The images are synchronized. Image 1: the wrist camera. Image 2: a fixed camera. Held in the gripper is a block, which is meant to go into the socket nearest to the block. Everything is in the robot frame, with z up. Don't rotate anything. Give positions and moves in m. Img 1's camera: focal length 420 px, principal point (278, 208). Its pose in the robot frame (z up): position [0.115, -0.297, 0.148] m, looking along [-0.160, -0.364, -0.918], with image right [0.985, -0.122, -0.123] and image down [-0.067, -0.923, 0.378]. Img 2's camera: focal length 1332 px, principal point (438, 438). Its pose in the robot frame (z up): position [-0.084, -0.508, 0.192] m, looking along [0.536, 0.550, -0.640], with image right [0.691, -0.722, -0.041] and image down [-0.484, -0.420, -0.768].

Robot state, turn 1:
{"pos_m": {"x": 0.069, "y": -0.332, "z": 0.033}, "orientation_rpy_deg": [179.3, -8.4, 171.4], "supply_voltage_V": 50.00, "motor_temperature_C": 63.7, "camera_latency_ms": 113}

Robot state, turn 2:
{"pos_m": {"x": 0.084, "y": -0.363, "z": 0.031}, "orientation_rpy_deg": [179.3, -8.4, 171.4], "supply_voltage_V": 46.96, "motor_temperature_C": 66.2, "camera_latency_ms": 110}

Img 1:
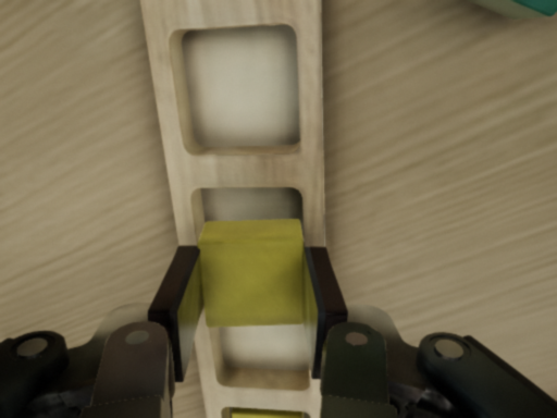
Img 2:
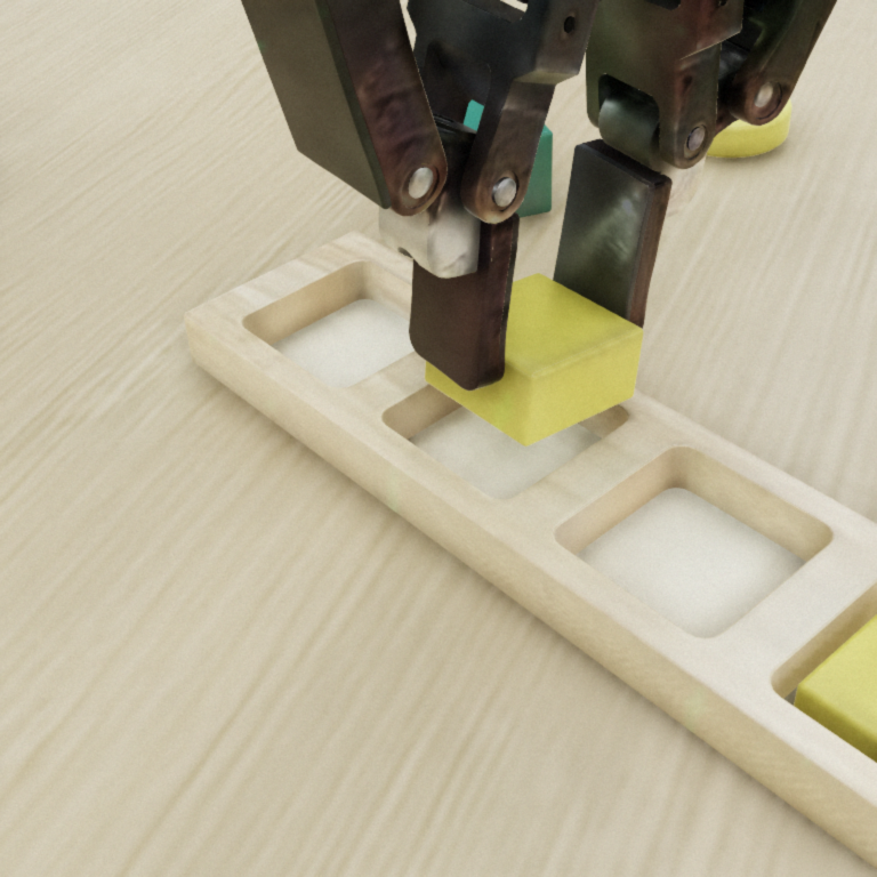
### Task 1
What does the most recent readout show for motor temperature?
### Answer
66.2 C
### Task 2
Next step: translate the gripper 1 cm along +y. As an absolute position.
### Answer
{"x": 0.084, "y": -0.353, "z": 0.031}
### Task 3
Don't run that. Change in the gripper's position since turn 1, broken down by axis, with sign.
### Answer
{"x": 0.015, "y": -0.031, "z": -0.002}
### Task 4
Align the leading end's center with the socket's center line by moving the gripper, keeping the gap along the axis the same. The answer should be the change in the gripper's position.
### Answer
{"x": -0.003, "y": 0.004, "z": 0.000}
